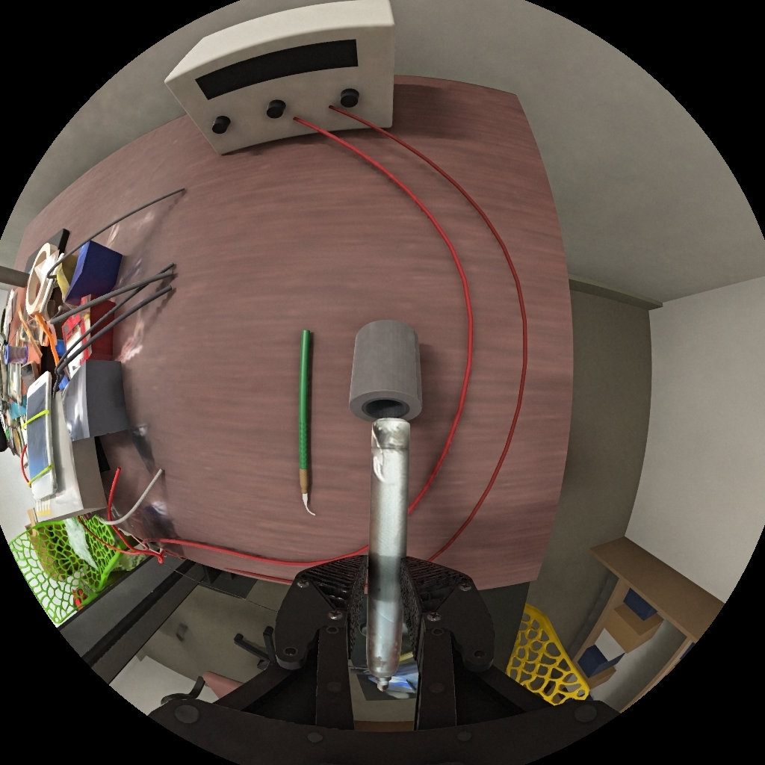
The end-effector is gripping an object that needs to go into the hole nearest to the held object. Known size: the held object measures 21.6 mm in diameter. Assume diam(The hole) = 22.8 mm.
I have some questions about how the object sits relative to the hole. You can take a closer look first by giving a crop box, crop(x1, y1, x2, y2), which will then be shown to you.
crop(300, 380, 470, 550)
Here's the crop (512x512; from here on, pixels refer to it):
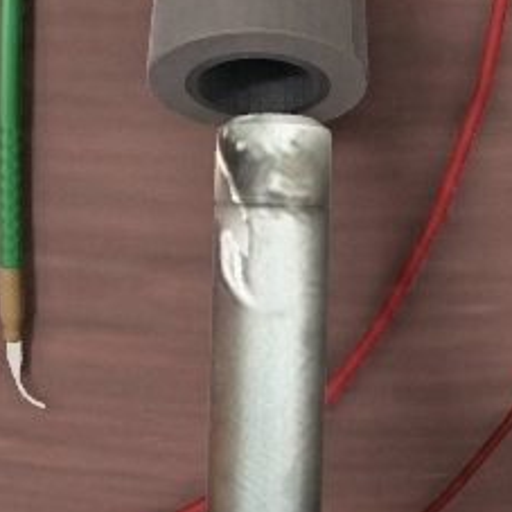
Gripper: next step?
Tilt the object's rear end 17° toward the camera, pivoting on its leading end. Shift the object 3.3 mm left and 5.2 mm toward the camera. Then slide it straight in.
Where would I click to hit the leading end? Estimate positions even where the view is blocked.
(274, 119)
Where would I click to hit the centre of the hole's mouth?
(257, 87)
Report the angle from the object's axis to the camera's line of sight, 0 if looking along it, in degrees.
82°
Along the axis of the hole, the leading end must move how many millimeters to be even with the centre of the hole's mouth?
4.2 mm
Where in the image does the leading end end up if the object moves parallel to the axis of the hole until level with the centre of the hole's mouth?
(274, 99)
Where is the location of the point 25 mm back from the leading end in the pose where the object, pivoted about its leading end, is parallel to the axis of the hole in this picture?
(272, 246)
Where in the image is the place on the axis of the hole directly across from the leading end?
(256, 107)
